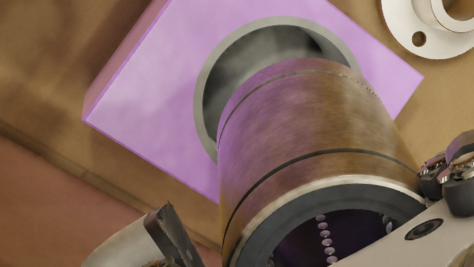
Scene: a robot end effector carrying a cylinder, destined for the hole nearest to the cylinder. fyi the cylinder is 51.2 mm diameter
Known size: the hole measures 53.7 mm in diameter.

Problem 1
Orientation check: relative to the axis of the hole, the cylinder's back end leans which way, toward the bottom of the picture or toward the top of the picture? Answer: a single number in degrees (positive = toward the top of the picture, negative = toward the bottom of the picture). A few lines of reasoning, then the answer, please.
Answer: Leading end at (304, 137)
50 mm back along its center line: (330, 230)
If it were straight, that would be at (357, 184)
The difference has a component of 45.3 px toward the bottom of the picture
At about 4.06 px/mm, that's 45.3 / 4.06 = 11.2 mm
Its back end leans asin(11.2 / 50) = 13° that way, so its leading end points toward the top of the picture
So: -13
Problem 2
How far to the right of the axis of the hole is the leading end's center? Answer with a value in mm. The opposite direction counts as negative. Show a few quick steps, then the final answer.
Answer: Leading end at (304, 137), hole at (282, 104)
Gap along the axis ≈ 32.9 mm
Pushed straight in, it lands at (279, 116)
Its miss has a component of 3.1 px left
Scale that way ≈ 2.9 px/mm
Offset = 3.1 / 2.9 = 1.1 mm
So: -1.1
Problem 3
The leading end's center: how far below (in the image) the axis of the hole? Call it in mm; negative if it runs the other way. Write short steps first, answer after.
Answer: Leading end at (304, 137), hole at (282, 104)
Gap along the axis ≈ 32.9 mm
Pushed straight in, it lands at (279, 116)
Its miss has a component of 11.7 px toward the bottom of the picture
Scale that way ≈ 2.9 px/mm
Offset = 11.7 / 2.9 = 4.0 mm
So: 4.0
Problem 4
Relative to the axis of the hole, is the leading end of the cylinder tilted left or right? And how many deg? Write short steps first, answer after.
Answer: Leading end at (304, 137)
50 mm back along its center line: (330, 230)
If it were straight, that would be at (357, 184)
The difference has a component of 24.9 px left
At about 4.06 px/mm, that's 24.9 / 4.06 = 6.1 mm
Its back end leans asin(6.1 / 50) = 7° that way, so its leading end points right
So: 7 degrees right
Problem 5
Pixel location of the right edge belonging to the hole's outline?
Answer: (357, 99)
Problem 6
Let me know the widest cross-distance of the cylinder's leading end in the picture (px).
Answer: 172
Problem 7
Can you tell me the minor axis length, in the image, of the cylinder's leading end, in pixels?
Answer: 153
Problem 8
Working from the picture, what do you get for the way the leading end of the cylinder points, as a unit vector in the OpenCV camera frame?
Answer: [-0.19, -0.40, 0.90]
